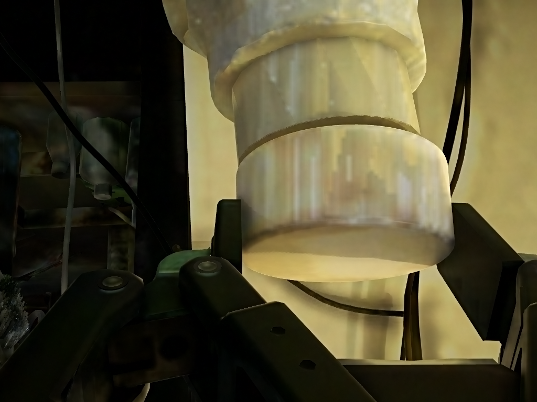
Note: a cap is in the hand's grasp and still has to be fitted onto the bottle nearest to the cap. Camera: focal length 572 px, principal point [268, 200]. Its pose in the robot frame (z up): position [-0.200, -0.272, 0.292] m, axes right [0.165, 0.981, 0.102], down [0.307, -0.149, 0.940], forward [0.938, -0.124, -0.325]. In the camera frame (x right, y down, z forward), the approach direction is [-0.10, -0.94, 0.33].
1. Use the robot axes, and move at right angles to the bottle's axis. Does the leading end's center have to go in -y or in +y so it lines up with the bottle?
-y

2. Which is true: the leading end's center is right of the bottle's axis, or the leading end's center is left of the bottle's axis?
Right

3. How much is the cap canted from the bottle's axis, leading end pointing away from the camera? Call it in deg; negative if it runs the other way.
3.4

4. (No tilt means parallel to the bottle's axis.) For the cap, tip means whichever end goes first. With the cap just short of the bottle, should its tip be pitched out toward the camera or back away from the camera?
Out toward the camera

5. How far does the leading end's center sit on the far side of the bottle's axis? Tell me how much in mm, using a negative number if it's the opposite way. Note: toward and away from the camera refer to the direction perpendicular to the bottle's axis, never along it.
-0.3

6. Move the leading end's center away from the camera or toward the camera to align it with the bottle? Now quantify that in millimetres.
Away, 0.3 mm

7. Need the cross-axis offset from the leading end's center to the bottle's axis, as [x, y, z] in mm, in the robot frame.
[0.3, -2.5, 0.0]

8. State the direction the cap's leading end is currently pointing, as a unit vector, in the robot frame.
[0.06, 0.09, -0.99]

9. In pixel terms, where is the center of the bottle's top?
[329, 159]

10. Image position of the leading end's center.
[339, 172]

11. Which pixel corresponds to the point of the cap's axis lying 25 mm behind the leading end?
[343, 253]

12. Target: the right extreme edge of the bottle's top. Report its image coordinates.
[422, 144]

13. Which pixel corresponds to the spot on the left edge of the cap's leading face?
[238, 180]

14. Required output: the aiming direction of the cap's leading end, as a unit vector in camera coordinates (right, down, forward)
[0.00, -0.93, 0.37]

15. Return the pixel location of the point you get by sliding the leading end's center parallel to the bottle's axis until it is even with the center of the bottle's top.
[337, 157]

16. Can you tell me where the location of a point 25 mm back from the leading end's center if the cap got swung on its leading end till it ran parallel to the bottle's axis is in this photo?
[351, 253]
